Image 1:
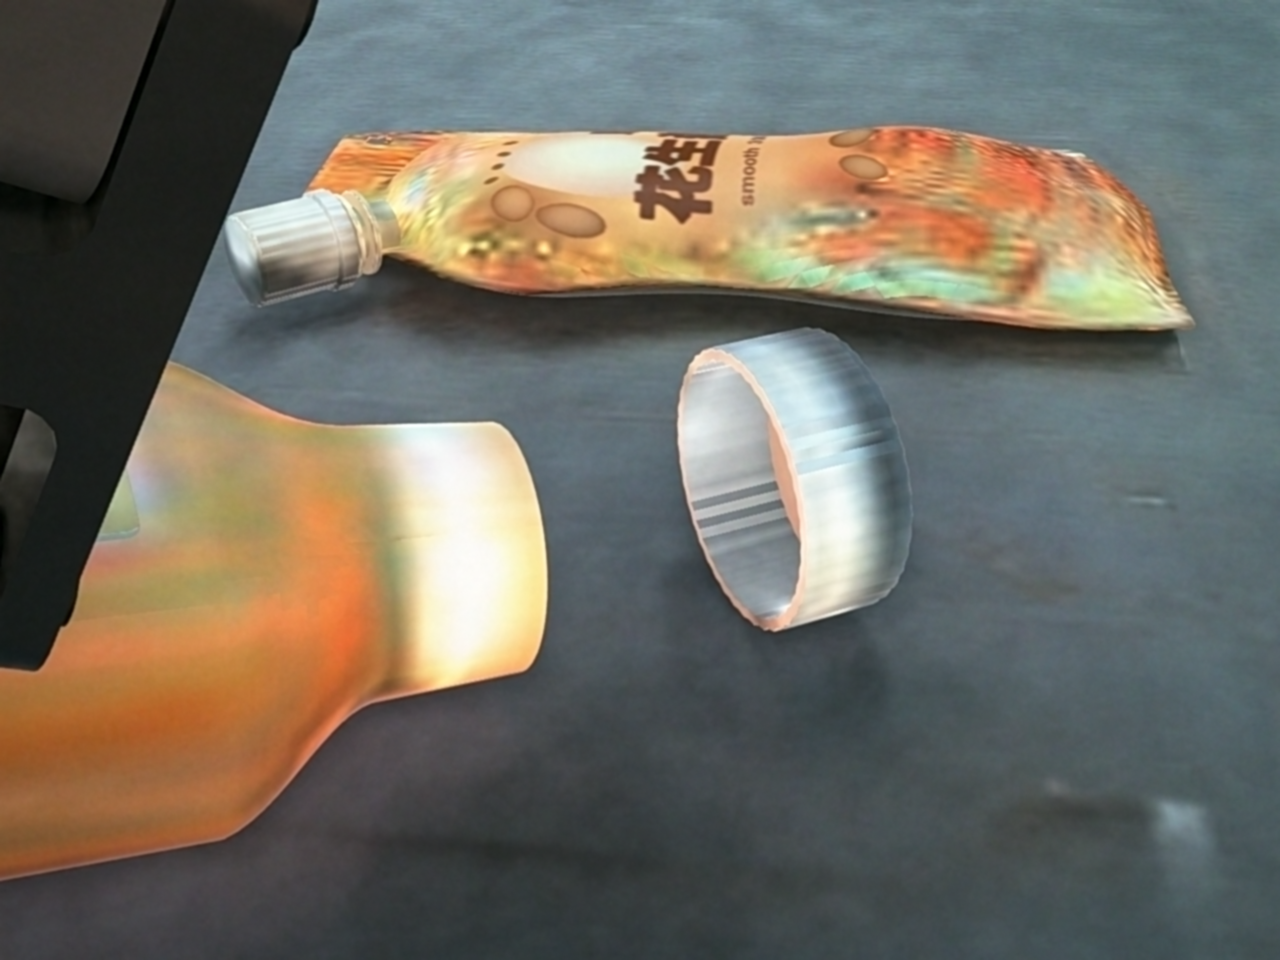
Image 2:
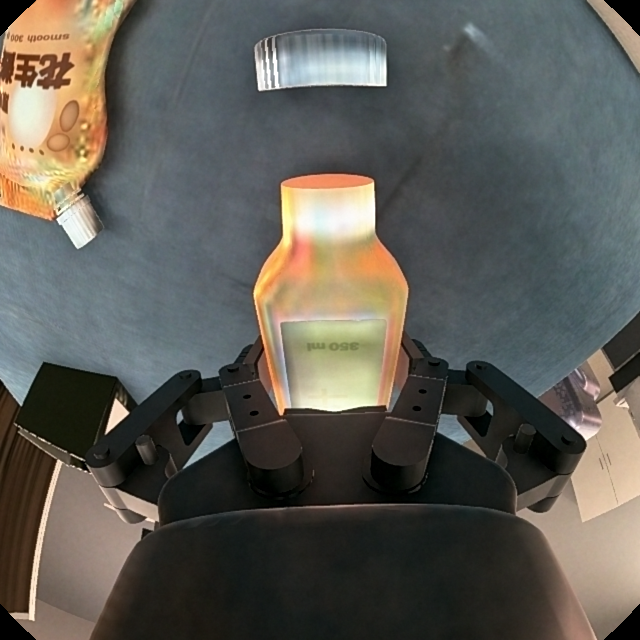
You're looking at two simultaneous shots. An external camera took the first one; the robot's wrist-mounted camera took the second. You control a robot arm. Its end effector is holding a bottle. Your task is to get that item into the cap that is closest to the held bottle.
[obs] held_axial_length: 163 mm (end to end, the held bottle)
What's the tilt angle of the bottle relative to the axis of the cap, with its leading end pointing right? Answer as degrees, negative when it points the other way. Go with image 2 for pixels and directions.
0
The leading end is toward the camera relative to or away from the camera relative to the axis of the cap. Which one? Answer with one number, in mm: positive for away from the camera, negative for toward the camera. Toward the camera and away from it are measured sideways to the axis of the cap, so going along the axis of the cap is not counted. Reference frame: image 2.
-0.6
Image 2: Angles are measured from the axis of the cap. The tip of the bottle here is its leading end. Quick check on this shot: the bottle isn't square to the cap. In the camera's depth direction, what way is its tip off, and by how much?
Away from the camera, 9°
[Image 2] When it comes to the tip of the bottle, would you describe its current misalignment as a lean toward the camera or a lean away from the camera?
Away
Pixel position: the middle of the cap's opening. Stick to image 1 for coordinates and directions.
(737, 490)
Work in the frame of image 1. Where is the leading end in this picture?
(501, 547)
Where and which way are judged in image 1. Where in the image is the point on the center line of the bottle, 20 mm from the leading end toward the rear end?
(351, 564)
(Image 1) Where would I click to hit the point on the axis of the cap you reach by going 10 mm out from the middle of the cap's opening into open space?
(671, 506)
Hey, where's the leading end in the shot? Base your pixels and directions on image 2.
(327, 180)
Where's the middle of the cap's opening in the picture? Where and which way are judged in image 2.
(322, 85)
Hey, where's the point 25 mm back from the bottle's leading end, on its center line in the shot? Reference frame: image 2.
(329, 243)
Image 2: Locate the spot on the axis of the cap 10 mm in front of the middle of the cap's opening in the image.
(323, 113)
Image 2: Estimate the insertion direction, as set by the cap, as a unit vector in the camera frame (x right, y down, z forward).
[-0.04, -0.71, -0.71]
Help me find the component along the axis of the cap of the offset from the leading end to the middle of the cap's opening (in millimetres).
34.7
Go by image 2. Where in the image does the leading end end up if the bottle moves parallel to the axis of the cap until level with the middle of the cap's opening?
(323, 85)
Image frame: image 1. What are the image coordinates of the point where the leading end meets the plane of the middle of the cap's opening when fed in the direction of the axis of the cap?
(738, 488)
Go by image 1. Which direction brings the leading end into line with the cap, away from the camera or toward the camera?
away
